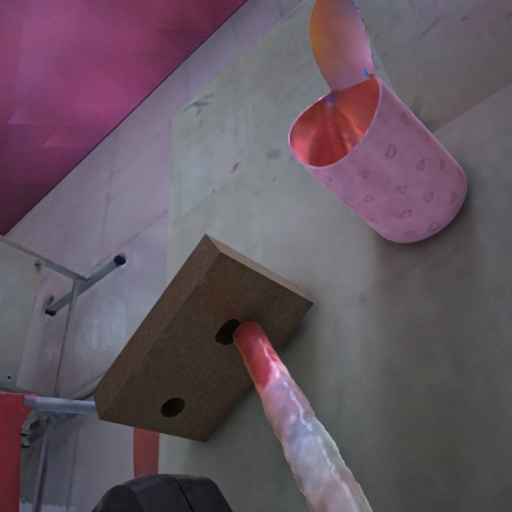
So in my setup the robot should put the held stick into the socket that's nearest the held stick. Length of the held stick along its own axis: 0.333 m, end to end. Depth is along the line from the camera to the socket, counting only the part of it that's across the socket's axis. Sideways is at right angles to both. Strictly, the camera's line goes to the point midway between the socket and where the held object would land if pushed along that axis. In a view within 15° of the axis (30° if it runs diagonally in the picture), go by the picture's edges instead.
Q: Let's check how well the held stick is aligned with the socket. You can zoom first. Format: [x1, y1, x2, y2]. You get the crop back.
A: [200, 320, 330, 450]
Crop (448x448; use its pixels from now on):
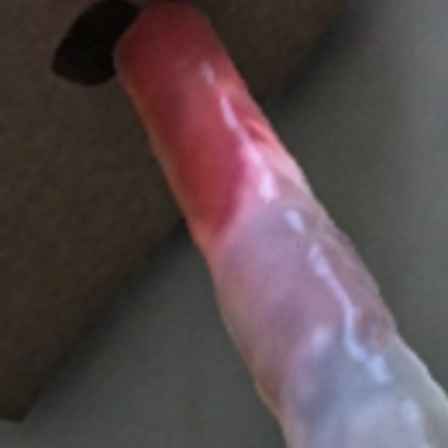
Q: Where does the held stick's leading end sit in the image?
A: x=161, y=42
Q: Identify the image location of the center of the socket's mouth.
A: x=101, y=42
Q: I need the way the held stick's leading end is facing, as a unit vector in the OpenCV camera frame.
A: [-0.27, -0.35, 0.90]
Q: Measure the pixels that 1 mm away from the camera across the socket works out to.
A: 3.8
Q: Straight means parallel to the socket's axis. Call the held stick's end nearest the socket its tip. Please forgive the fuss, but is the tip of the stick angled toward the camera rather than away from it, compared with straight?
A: No
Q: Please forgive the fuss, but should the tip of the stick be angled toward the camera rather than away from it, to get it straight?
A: Yes
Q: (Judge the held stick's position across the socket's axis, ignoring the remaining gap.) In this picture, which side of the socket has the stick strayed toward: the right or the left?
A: It has strayed toward the right.
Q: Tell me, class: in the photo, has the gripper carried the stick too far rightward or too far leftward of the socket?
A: It has carried it too far rightward.
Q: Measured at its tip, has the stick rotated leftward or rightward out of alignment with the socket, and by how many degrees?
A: Rightward, 4°
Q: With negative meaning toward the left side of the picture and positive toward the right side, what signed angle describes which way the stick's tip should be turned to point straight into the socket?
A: -4°
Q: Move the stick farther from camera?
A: No
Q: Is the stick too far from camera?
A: Yes
